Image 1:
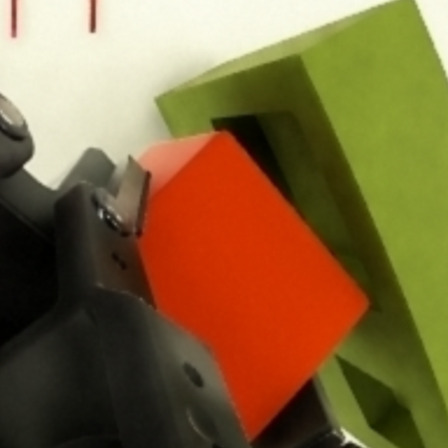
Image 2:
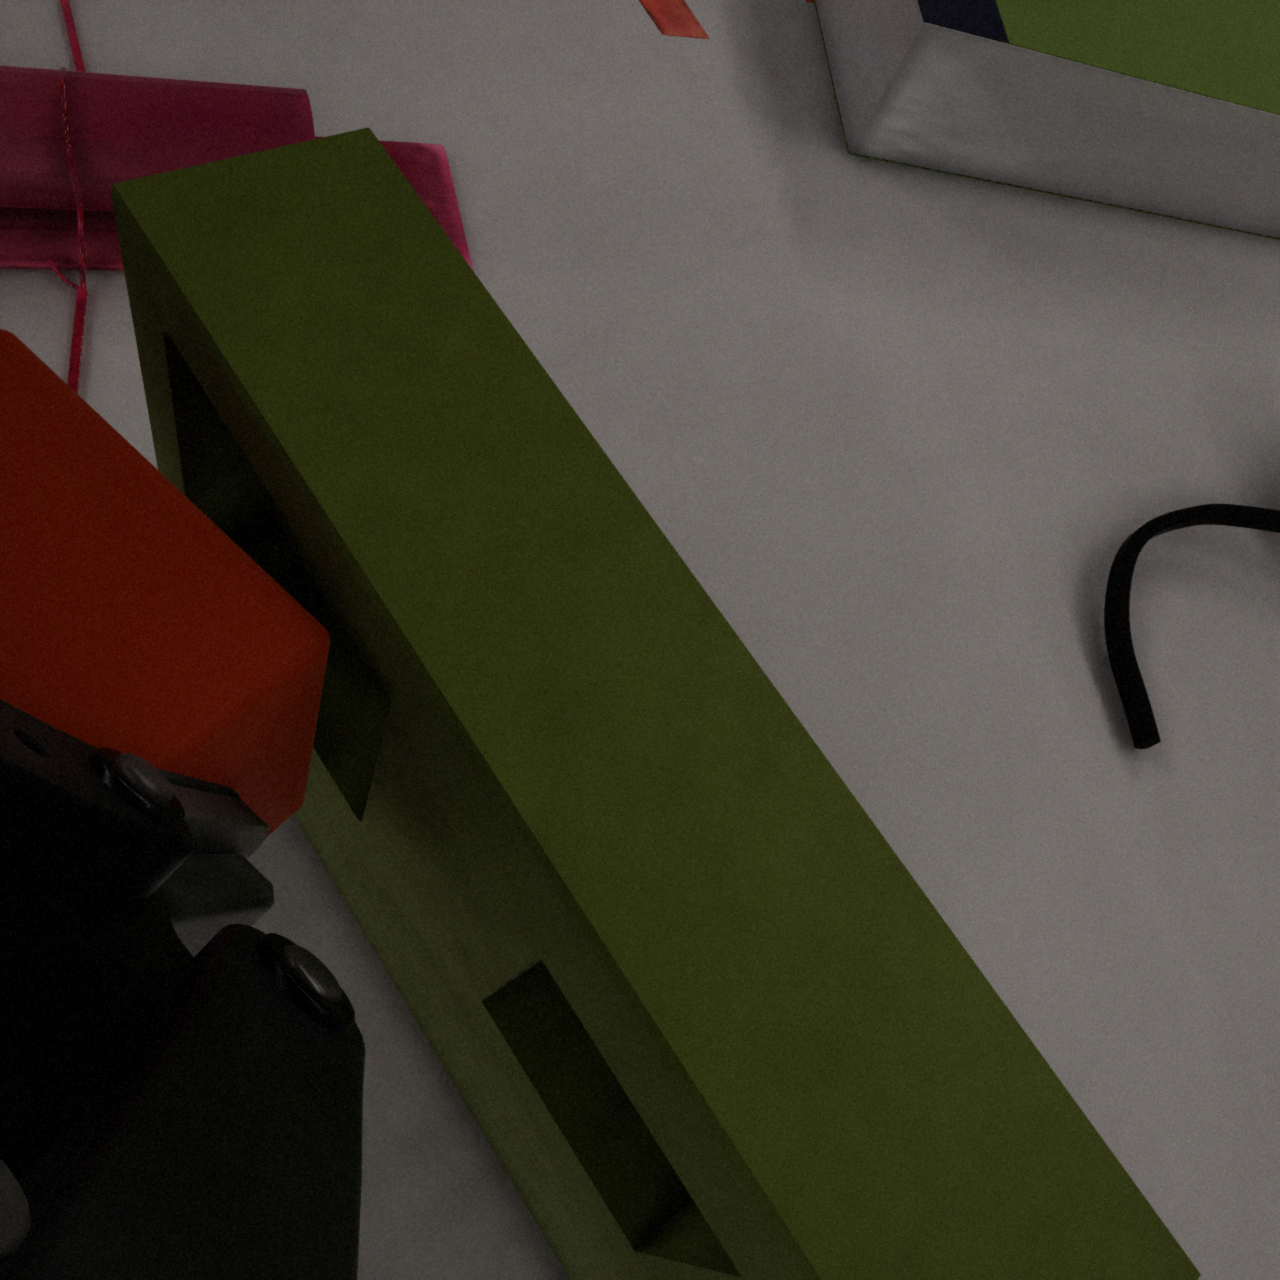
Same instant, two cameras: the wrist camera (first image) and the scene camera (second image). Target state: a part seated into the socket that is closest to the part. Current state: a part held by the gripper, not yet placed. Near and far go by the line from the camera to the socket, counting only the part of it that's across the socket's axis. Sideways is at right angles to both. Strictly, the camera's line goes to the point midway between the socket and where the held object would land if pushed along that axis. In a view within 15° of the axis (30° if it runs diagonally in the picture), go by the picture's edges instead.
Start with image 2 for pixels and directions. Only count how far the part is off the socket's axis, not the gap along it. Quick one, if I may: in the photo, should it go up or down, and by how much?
Down, 5.9 mm
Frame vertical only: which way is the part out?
Toward the top
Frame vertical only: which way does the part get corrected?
Toward the bottom
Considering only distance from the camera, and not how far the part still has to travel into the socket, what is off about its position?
It is too close to the camera
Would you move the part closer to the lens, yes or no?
No
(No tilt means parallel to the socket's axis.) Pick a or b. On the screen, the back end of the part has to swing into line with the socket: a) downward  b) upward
b
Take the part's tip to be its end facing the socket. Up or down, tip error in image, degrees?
Up 11.0°
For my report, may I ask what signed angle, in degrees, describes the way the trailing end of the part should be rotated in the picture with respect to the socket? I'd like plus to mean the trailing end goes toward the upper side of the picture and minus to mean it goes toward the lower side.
+11.0°
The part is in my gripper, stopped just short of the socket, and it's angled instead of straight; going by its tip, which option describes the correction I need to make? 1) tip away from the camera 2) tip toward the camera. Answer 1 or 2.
2
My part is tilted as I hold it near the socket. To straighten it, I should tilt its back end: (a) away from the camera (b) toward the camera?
a
